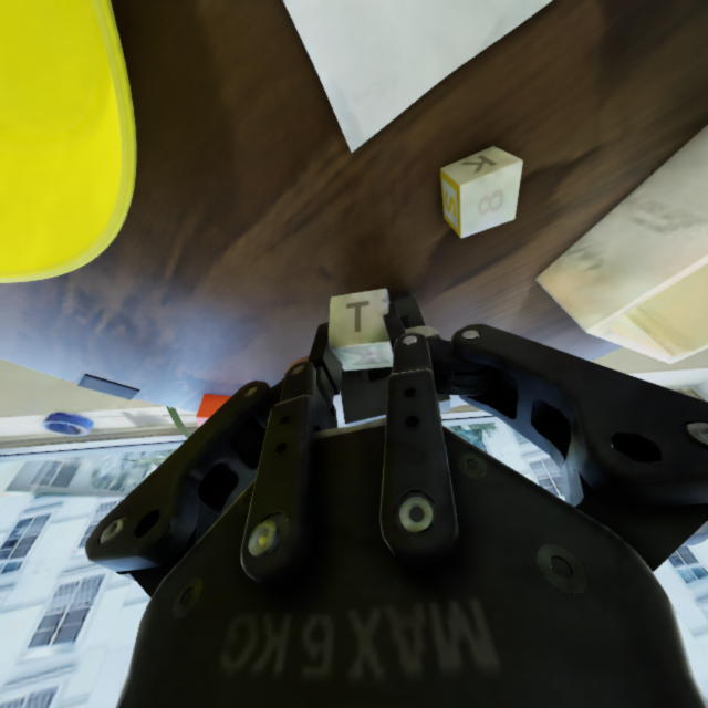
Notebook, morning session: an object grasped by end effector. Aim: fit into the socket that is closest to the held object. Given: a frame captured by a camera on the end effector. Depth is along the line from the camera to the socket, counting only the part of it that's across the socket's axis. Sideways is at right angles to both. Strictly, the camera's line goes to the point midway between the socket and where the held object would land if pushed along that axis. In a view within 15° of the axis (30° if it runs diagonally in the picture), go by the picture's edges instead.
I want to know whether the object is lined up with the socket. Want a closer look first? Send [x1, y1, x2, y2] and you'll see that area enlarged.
[290, 250, 470, 430]
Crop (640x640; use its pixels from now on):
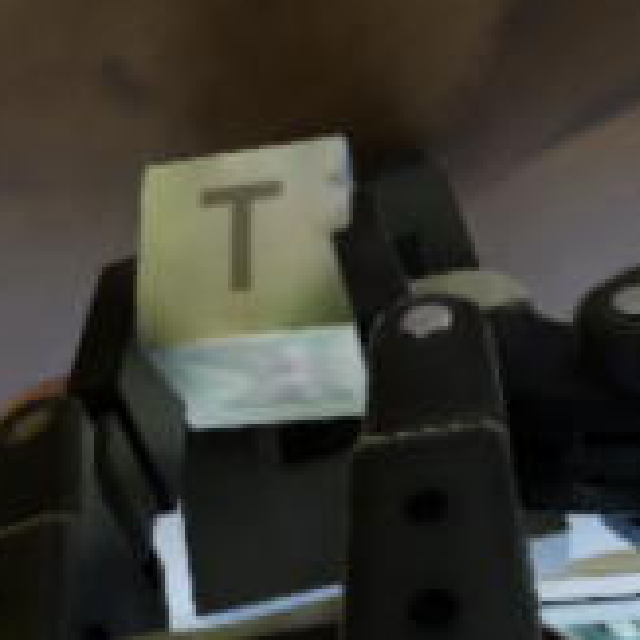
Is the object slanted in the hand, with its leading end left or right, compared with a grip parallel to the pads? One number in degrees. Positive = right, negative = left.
-1
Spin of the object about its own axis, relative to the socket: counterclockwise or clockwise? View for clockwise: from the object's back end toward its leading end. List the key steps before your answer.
Across its leading end, its midline runs from (194, 348) to (372, 329)
Matched to the socket, that would run from (195, 361) to (370, 315)
So it's rolled about 10° clockwise
So: Clockwise
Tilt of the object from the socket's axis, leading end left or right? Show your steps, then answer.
Leading end at (281, 338)
20 mm back along its center line: (254, 275)
If it were straight, that would be at (243, 281)
The difference has a component of 12.3 px right
At about 6.89 px/mm, that's 12.3 / 6.89 = 1.8 mm
Its back end leans asin(1.8 / 20) = 5° that way, so its leading end points left
So: Left
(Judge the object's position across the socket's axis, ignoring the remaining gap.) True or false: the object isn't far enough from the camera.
False
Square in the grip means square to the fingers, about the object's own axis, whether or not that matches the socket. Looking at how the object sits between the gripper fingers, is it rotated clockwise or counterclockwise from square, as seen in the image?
Clockwise
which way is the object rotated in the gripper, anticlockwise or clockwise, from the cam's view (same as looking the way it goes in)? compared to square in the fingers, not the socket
clockwise
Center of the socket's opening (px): (341, 348)
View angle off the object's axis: 30 degrees
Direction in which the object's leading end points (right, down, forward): [0.25, 0.43, 0.87]
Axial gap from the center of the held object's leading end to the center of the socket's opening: 5.9 mm
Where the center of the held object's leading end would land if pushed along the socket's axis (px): (290, 353)
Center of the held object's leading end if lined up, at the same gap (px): (334, 334)
